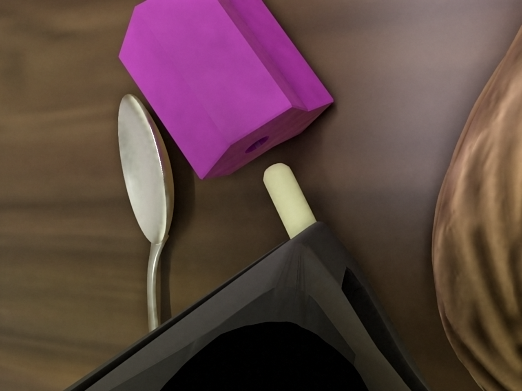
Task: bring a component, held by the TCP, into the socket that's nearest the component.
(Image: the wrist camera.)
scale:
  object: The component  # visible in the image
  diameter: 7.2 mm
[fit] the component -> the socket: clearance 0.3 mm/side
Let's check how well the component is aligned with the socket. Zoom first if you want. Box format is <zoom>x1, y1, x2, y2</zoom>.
<zoom>190, 100, 350, 260</zoom>
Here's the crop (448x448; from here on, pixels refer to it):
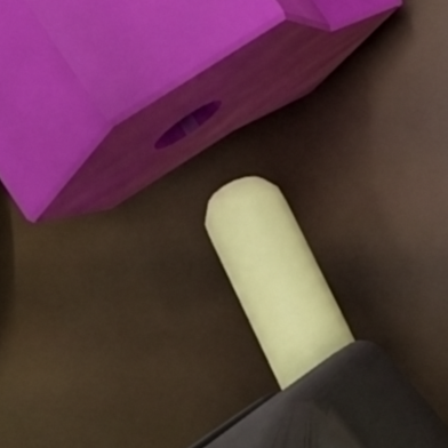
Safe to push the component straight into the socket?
No. Swing the component's rear end 8° right and 20° farther from the camera, pivoting on its leading end. Move the component 9.2 mm farther from the camera. Then guide it straight in.
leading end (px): (234, 191)
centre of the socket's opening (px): (187, 125)
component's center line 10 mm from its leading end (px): (280, 285)
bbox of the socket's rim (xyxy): [153, 100, 222, 149]
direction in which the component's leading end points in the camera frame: [-0.37, -0.83, 0.41]
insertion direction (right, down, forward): [-0.56, -0.82, 0.10]
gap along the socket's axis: 9.2 mm
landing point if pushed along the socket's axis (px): (176, 107)
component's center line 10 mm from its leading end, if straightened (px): (299, 284)
